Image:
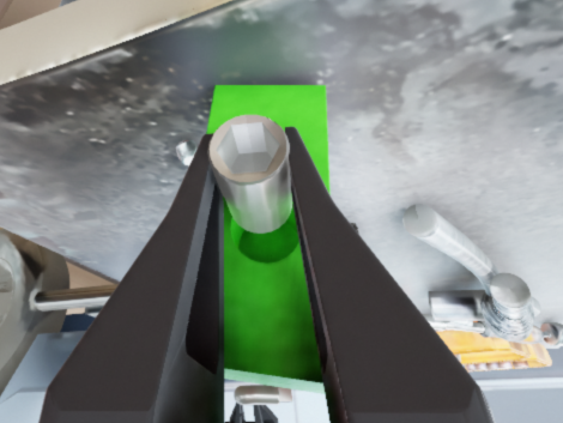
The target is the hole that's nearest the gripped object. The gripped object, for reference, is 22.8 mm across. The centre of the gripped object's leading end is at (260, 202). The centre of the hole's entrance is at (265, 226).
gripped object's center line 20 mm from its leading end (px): (254, 176)
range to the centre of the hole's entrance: 14.9 cm
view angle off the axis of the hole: 21°
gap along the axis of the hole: 0.0035 m
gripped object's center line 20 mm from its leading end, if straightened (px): (255, 175)
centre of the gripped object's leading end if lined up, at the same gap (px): (264, 222)
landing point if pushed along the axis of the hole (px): (261, 206)
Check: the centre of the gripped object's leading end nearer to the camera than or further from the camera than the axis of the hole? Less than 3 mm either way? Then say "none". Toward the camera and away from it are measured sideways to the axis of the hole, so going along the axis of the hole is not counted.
further
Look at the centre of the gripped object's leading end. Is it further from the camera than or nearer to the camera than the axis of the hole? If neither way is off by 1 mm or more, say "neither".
further
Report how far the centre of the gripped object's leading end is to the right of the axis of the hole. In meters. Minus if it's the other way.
-0.0003
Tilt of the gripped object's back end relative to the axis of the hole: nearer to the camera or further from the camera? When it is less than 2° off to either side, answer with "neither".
neither
